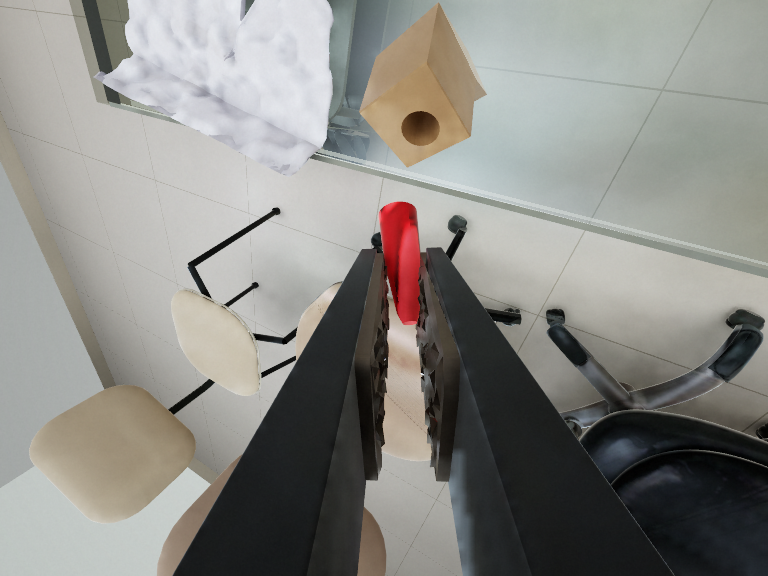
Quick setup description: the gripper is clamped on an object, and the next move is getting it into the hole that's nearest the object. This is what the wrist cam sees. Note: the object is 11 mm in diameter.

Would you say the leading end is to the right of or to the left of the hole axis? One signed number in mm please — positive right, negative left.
-1.9
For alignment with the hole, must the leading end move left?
No
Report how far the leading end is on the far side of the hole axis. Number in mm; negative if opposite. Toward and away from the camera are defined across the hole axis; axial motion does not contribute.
1.9
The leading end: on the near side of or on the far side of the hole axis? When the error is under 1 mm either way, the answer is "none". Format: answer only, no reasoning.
Far side
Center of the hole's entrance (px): (420, 129)
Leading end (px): (397, 214)
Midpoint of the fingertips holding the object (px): (401, 293)
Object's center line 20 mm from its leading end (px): (404, 277)
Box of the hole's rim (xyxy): [401, 111, 439, 145]
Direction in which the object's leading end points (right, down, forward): [-0.07, -0.91, 0.40]
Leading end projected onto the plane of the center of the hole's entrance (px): (413, 133)
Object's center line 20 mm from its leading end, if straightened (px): (385, 277)
